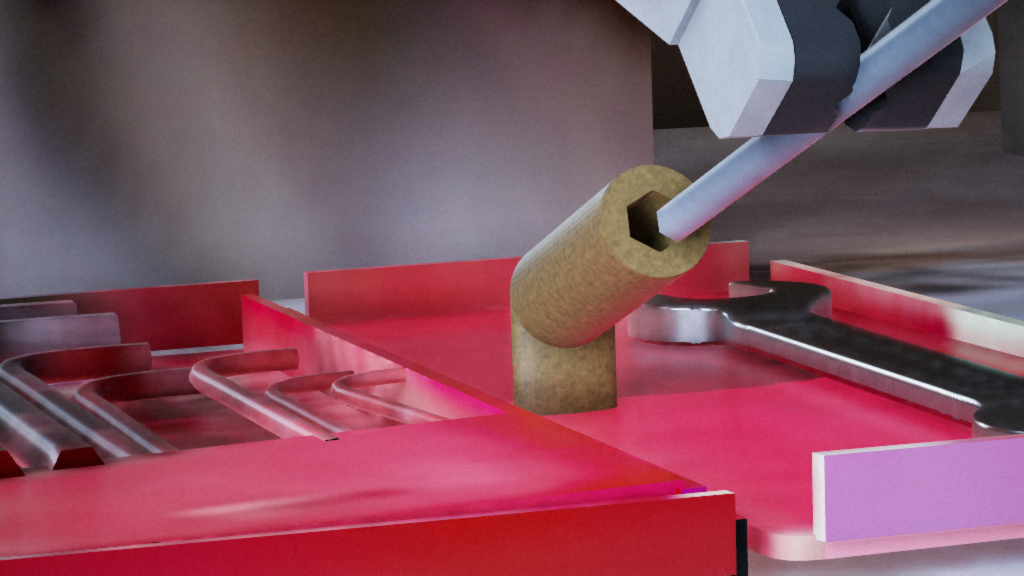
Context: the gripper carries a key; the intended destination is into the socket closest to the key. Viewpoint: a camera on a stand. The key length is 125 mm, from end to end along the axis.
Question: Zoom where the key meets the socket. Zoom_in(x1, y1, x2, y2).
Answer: zoom_in(590, 140, 760, 310)
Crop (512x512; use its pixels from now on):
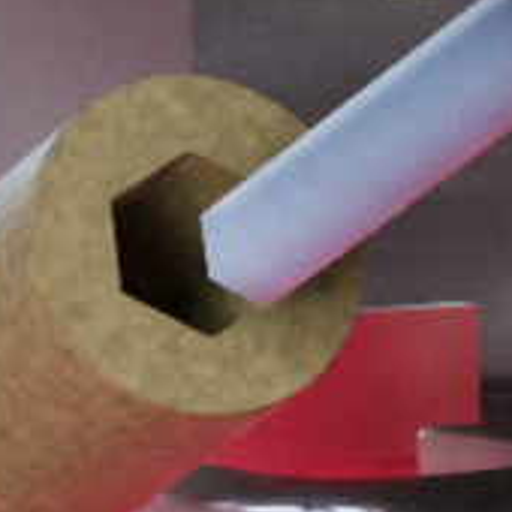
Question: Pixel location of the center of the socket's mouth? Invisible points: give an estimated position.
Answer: [200, 243]
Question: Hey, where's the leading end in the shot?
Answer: [255, 246]
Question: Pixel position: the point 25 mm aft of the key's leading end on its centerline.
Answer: [477, 82]
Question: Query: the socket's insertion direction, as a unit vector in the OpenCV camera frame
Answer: [-0.30, 0.25, 0.92]
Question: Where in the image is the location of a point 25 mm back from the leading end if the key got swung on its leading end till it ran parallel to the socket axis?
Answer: [447, 98]
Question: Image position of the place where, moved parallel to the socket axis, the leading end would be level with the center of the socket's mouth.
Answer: [211, 280]
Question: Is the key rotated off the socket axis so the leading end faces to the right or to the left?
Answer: Left
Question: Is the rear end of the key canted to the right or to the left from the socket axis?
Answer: Right
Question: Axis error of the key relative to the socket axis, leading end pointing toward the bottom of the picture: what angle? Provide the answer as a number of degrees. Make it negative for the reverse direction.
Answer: 2
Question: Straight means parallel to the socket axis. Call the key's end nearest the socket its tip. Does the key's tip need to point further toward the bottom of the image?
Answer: No
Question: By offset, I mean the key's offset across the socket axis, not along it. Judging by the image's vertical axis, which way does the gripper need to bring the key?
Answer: Up
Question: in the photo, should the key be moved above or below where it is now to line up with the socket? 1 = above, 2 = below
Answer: 1
